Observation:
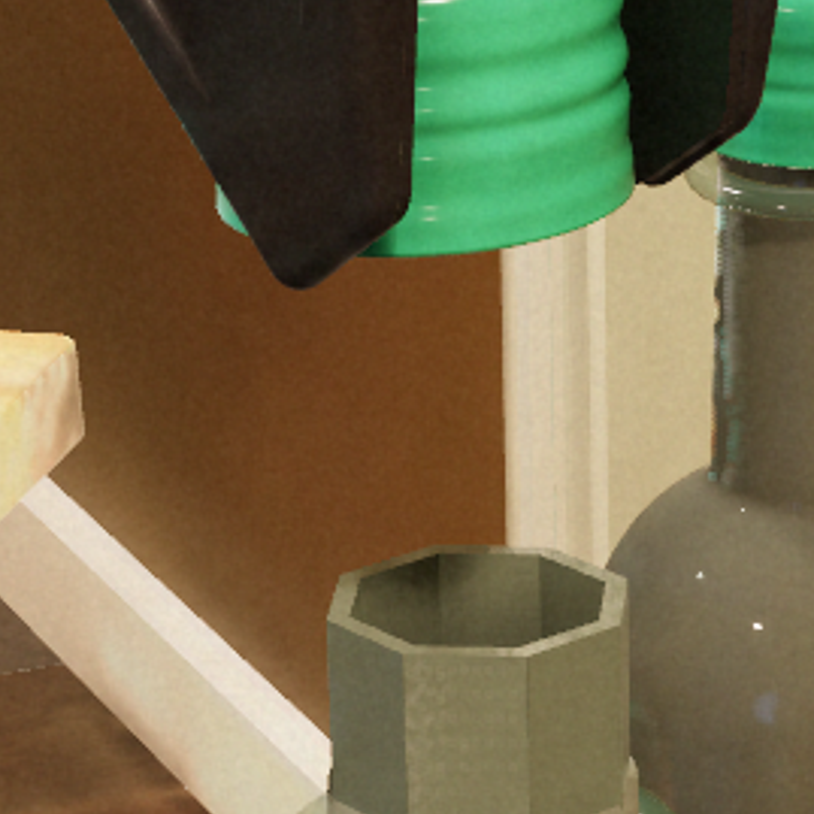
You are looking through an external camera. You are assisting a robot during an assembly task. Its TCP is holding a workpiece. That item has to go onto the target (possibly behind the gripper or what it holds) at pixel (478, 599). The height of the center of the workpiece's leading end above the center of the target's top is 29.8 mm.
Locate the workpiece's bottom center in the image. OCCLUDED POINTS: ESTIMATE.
[426, 197]

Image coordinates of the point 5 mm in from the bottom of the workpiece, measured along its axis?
[421, 118]

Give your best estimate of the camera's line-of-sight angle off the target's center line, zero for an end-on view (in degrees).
68.1

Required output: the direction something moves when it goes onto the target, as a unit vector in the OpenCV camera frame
[0.03, 0.96, 0.29]

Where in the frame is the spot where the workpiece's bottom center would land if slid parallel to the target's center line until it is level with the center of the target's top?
[437, 648]

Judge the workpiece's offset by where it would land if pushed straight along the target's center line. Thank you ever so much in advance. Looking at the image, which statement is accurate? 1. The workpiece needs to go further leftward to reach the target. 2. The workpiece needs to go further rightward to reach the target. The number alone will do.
2

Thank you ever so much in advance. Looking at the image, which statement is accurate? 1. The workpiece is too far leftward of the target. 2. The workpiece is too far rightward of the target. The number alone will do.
1

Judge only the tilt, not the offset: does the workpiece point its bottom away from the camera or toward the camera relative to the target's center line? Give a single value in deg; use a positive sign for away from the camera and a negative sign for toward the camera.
-0.3

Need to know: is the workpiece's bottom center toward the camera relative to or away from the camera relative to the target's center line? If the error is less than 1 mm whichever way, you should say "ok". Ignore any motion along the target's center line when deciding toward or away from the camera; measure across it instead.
Toward

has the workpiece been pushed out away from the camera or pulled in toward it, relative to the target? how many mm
pulled in toward the camera, 8 mm
